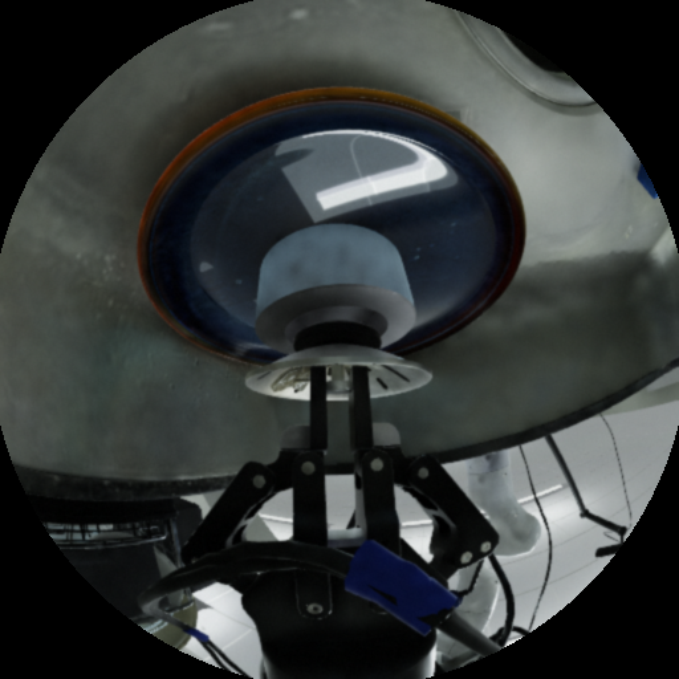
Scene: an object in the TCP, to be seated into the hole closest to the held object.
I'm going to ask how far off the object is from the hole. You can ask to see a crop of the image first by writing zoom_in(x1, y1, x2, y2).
zoom_in(270, 250, 440, 420)
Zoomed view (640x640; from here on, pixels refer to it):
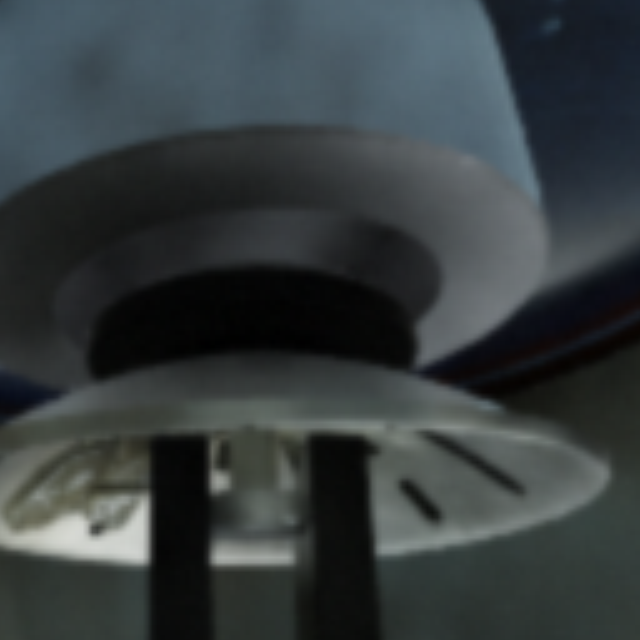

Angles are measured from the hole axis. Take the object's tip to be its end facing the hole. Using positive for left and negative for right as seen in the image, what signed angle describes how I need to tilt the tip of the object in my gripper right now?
3°

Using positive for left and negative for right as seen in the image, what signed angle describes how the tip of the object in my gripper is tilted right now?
-3°

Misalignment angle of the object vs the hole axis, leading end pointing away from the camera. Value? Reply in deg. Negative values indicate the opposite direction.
-1

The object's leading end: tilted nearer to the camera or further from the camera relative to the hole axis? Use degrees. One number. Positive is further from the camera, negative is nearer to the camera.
-1

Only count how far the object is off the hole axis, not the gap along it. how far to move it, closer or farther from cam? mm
farther, 3 mm
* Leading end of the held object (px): [250, 318]
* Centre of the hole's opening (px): [249, 309]
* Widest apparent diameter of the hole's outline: 390 px
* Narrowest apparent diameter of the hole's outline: 166 px
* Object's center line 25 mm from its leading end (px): [256, 511]
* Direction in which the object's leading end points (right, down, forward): [-0.03, -0.93, 0.37]
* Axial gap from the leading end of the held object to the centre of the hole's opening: 2 mm
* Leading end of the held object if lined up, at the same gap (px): [251, 326]
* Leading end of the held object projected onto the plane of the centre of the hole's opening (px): [249, 301]
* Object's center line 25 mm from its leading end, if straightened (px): [268, 509]
